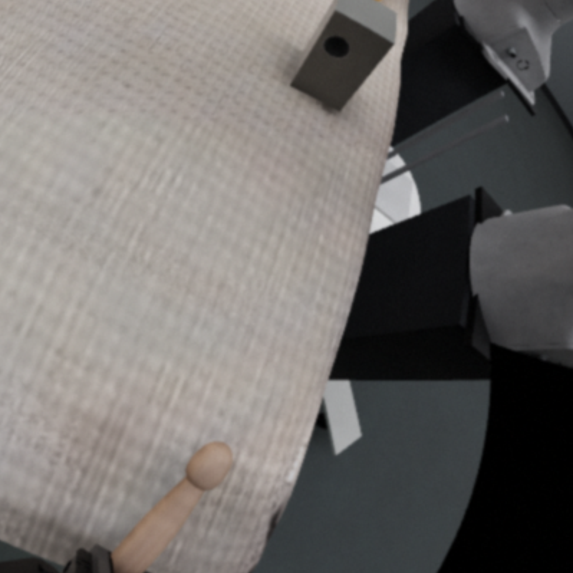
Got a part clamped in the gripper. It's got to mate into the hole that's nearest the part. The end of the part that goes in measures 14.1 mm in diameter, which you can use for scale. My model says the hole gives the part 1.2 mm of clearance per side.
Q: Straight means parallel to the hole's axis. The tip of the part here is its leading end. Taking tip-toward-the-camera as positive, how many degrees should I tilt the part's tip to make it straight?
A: -10.6 degrees
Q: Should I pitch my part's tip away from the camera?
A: Yes.
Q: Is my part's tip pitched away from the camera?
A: No.
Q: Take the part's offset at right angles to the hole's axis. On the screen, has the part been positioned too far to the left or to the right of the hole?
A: It has been positioned too far to the right.
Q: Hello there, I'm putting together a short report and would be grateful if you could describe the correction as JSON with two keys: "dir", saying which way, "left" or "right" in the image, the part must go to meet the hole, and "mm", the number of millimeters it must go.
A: {"dir": "left", "mm": 7.3}
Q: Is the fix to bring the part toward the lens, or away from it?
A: Away from the lens, 6.5 mm.
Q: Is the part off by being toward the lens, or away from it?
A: Toward the lens, 6.5 mm.
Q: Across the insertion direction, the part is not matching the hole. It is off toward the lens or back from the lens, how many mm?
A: Toward the lens, 6.5 mm.
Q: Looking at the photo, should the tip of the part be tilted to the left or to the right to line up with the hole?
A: To the left.
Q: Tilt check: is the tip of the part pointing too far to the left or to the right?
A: right
